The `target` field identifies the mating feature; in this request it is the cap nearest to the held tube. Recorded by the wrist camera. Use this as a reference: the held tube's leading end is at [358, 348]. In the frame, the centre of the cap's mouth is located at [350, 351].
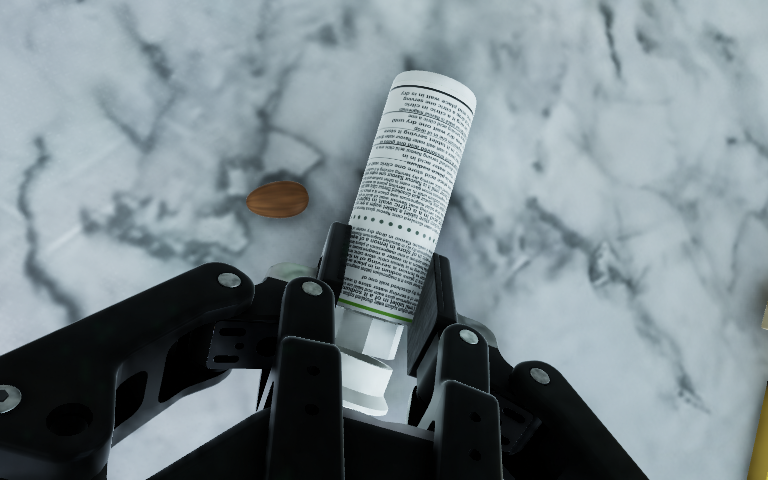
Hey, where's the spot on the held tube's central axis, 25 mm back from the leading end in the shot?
[381, 272]
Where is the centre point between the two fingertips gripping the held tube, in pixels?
[383, 261]
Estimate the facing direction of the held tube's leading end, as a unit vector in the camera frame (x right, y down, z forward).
[-0.29, 0.95, -0.11]
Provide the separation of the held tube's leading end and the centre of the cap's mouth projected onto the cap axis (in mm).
1.6 mm
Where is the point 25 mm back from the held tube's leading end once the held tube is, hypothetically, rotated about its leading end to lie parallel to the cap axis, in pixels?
[388, 275]
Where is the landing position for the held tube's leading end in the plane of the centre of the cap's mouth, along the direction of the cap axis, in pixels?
[355, 353]
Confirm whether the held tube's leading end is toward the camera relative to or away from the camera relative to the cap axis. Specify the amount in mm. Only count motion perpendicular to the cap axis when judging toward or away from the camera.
Unclear from this view: probably between 9.0 mm toward and 5.0 mm away. A closer look or another angle would help.
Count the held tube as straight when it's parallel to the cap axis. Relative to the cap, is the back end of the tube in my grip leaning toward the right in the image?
No
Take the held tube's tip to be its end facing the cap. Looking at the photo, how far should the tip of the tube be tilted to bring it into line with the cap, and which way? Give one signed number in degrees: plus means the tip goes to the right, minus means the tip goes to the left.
-6°
